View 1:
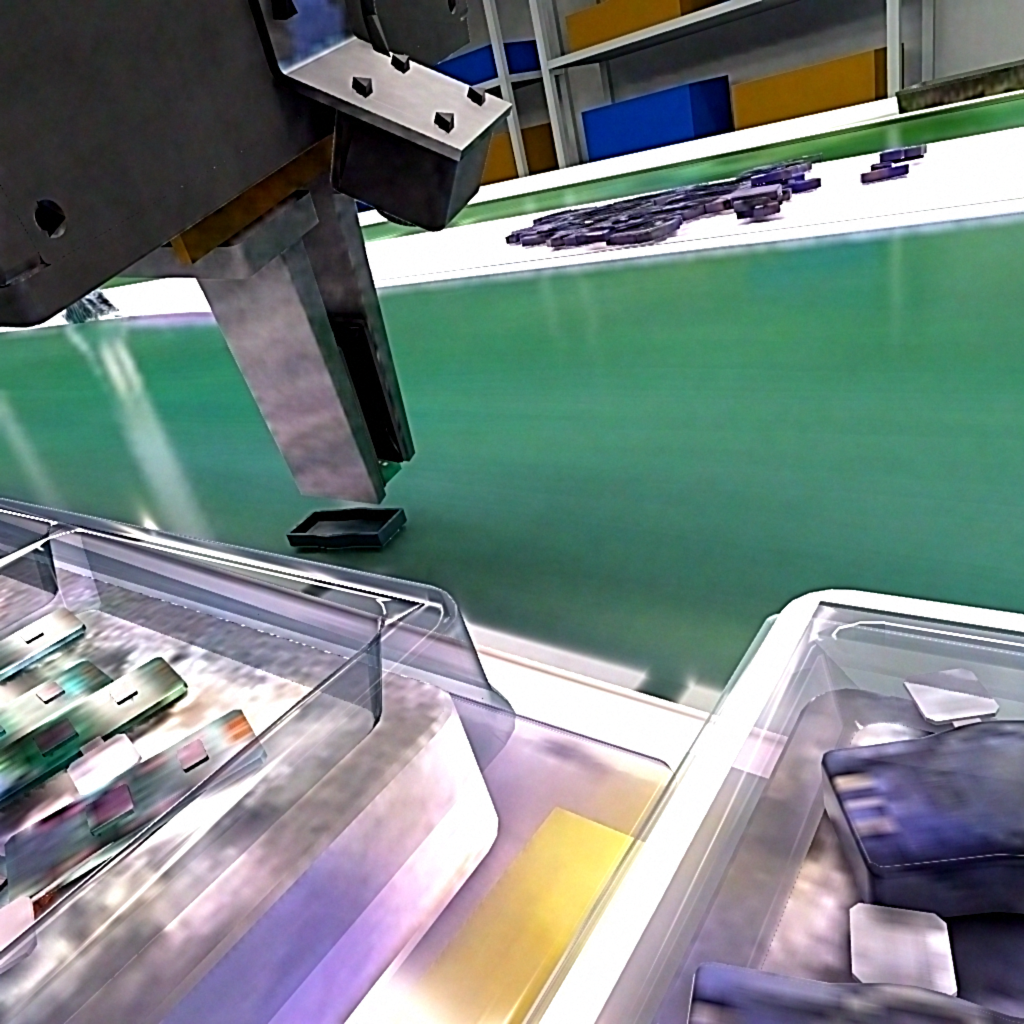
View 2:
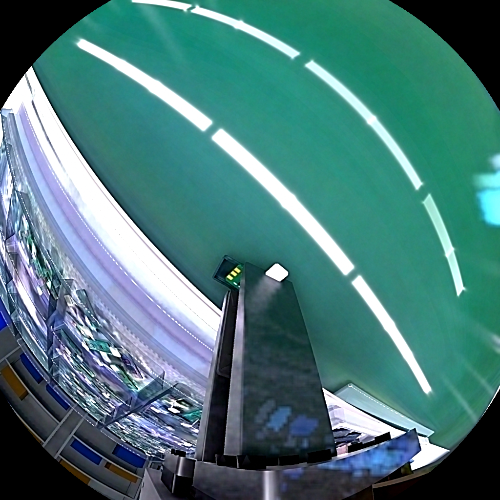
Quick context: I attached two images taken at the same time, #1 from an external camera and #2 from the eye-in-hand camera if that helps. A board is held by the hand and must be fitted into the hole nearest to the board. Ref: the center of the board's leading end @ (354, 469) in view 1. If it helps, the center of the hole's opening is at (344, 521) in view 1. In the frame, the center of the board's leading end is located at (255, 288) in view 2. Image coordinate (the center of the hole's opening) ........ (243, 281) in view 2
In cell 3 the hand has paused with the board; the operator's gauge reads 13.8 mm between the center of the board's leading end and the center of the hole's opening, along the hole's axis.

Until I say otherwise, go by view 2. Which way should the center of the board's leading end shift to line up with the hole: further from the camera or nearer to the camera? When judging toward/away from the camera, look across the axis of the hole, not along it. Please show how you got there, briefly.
View 2: leading end at (255, 288), hole at (243, 281)
View 1: leading end at (354, 469), hole at (344, 521)
Let g be the gap along the axis, d the offset away from view 2's camera, and s the offset to the right in view 2
s ≈ 6.6 mm
In view 2 it looks 1.6 mm out along the axis: 0.39 g + 0.92 d - 0.07 s = 1.6
In view 1 it looks 13.0 mm out along the axis: 0.93 g - 0.35 d - 0.14 s = 13.0
Solving: g = 13.6 mm, d = -3.5 mm
=> Further
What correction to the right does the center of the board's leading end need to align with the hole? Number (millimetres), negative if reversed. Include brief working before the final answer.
Leading end at (255, 288), hole at (243, 281)
Gap along the axis ≈ 13.8 mm
Pushed straight in, it lands at (256, 278)
Its miss has a component of 12.1 px to the right
Scale that way ≈ 1.83 px/mm
Offset = 12.1 / 1.83 = 6.6 mm
=> -6.6
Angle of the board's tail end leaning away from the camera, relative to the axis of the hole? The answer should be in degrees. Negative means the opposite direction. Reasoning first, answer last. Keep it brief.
If it were straight, the board would be seen about 24° from end-on
It's seen about 38° from end-on
Its tail end leans 38 - 24 = 14° further from the camera, so its leading end points nearer to the camera
=> +14
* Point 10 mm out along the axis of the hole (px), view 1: (333, 490)
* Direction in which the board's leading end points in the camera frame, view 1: [0.21, 0.75, 0.63]
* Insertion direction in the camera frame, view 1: [0.22, 0.88, 0.42]
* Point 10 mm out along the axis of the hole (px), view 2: (241, 289)
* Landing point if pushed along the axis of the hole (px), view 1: (368, 512)
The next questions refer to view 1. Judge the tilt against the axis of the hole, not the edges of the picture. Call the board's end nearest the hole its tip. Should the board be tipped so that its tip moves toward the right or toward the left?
Its tip should move toward the left.
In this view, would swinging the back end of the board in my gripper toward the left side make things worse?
Yes
